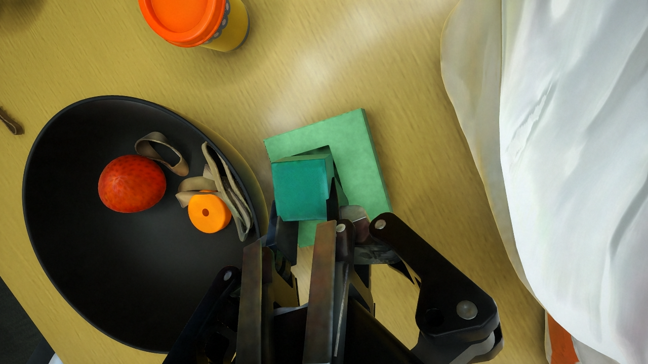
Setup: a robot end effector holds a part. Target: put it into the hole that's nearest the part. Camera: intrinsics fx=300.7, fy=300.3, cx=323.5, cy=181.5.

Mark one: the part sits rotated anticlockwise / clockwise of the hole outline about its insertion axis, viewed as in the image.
clockwise
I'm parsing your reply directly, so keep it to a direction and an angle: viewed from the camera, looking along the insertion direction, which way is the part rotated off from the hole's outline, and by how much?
clockwise 11.7°
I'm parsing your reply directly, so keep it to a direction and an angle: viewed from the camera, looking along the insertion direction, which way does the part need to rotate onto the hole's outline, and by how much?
counterclockwise 11.7°
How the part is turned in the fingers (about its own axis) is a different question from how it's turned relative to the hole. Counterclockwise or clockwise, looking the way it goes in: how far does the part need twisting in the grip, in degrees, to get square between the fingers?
counterclockwise, 17.9 degrees
